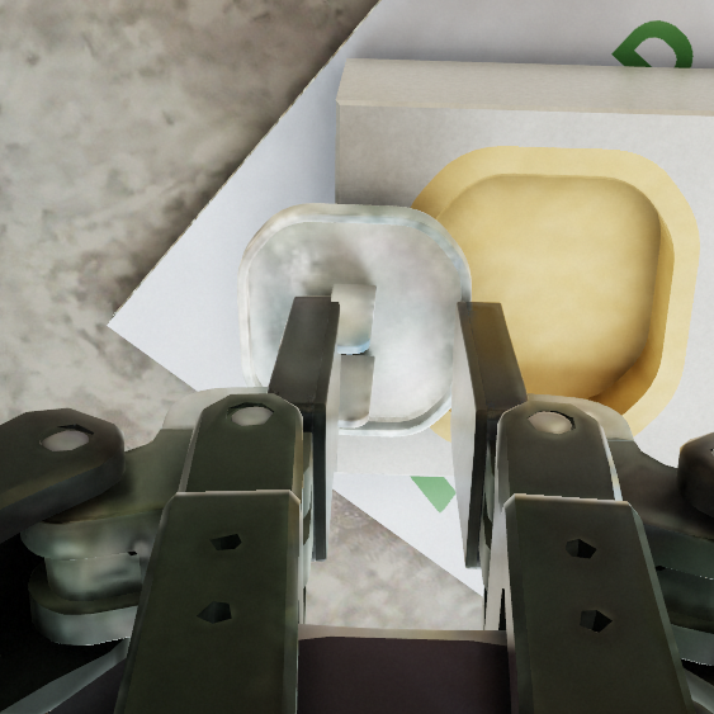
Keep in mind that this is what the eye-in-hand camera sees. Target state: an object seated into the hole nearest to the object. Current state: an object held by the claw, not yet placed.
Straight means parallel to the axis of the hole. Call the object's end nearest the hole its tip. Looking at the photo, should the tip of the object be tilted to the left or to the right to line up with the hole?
To the left.
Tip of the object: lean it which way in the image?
Left
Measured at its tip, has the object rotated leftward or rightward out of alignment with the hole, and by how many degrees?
Rightward, 2°
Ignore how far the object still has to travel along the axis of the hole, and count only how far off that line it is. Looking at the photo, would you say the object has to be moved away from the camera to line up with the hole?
Yes
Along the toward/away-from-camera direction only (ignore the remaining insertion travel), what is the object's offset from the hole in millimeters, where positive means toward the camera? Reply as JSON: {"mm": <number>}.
{"mm": 6}
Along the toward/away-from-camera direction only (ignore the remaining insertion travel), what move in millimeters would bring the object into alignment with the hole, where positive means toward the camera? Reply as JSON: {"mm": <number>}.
{"mm": -6}
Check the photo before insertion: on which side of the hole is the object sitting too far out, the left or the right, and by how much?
The left, 29 mm
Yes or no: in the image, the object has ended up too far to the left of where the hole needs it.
Yes
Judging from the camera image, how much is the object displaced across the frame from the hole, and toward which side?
29 mm toward the left
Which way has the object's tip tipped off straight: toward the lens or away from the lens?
Toward the lens, by 8°.
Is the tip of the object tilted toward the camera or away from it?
toward
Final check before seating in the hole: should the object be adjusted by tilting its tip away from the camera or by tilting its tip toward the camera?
It should be adjusted by tilting its tip 8° away from the camera.
